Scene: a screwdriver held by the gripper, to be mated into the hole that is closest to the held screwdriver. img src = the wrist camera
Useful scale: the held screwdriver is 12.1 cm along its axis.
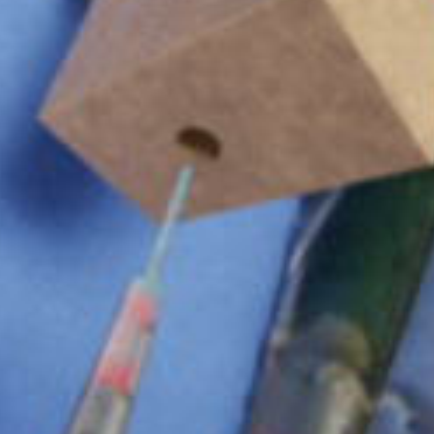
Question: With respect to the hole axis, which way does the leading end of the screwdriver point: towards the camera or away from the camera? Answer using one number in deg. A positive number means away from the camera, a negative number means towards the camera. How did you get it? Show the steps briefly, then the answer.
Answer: If it were straight, the screwdriver would be seen about 54° from end-on
It's seen about 53° from end-on
Its tail end leans 54 - 53 = 1° towards the camera, so its leading end points away from the camera
=> 1
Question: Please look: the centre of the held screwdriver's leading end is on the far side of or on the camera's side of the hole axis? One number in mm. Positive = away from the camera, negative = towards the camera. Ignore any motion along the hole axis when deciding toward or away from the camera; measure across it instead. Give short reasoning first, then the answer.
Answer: Leading end at (188, 169), hole at (198, 144)
Gap along the axis ≈ 6.8 mm
Pushed straight in, it lands at (201, 131)
Its miss has a component of 12.9 px towards the camera
Scale that way ≈ 4.58 px/mm
Offset = 12.9 / 4.58 = 2.8 mm
=> -2.8
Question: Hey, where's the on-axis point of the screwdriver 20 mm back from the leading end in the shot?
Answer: (144, 293)
